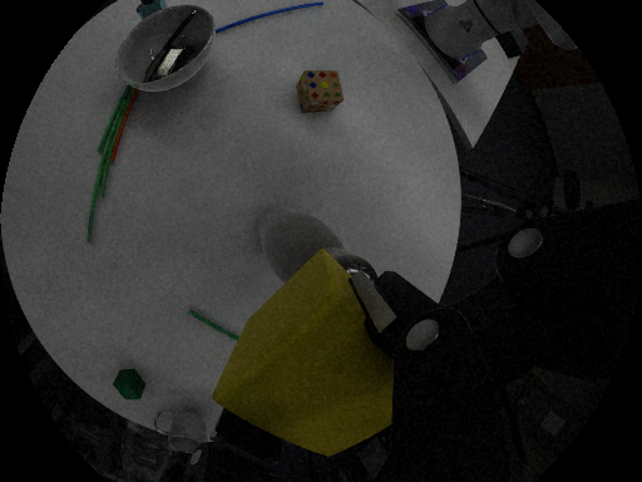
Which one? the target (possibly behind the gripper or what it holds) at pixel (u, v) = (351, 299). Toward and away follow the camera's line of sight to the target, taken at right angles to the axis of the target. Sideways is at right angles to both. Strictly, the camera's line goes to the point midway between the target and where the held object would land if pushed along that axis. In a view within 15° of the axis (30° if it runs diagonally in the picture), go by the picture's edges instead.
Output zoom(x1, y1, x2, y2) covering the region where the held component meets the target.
zoom(180, 202, 460, 482)
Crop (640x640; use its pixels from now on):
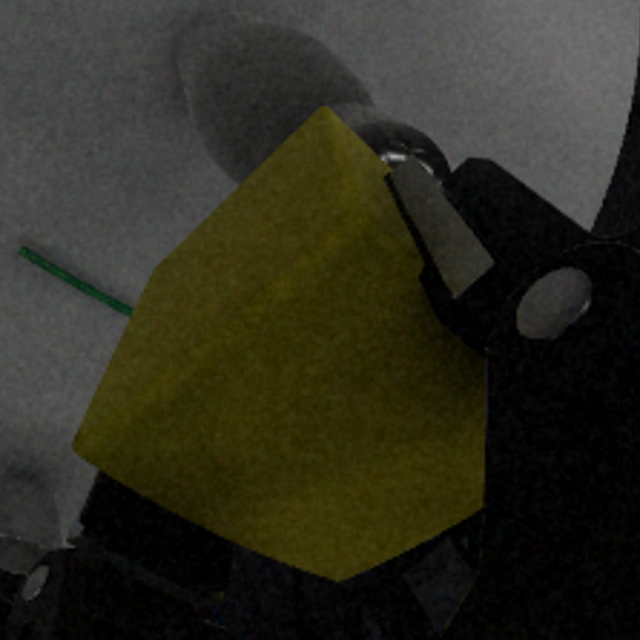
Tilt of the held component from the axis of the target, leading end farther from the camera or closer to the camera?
farther
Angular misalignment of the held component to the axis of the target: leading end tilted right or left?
right
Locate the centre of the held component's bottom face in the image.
[322, 271]
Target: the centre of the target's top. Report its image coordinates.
[391, 222]
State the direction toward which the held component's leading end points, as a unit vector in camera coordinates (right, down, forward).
[-0.06, -0.16, 0.99]
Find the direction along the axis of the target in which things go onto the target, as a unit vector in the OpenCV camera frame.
[-0.32, -0.20, 0.93]
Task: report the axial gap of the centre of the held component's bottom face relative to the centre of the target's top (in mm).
10.1 mm
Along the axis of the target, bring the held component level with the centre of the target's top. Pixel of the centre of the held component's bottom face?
[307, 248]
